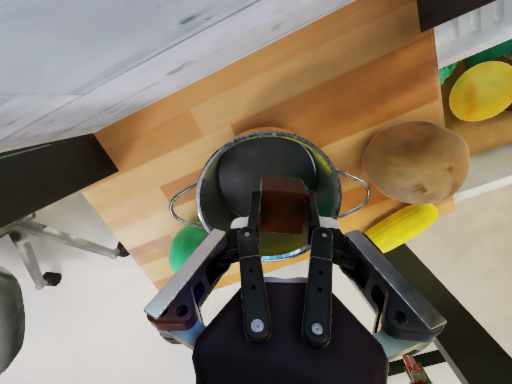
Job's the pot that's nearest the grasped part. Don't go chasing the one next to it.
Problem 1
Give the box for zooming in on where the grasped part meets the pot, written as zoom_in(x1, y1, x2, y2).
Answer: zoom_in(170, 100, 420, 350)
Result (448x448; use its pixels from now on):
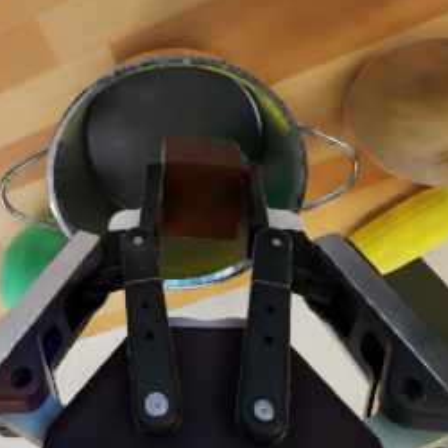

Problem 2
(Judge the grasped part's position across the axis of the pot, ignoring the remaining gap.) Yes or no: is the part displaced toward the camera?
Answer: Yes

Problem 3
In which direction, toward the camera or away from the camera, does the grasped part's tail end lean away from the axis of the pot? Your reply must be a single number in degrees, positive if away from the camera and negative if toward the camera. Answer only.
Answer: -0.5

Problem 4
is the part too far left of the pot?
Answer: no

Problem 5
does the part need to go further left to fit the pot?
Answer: yes

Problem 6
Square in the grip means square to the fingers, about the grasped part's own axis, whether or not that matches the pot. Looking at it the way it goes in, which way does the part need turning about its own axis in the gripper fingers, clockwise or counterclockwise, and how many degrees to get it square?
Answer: 8.6° counterclockwise
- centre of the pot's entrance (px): (176,187)
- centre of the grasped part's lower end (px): (195,169)
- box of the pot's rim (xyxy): [53, 63, 300, 285]
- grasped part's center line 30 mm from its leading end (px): (200,198)
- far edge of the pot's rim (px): (189,285)
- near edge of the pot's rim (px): (159,64)
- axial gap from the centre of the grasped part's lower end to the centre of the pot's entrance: 0.7 mm
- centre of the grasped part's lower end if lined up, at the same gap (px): (176,187)
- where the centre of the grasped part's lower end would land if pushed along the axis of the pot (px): (195,169)
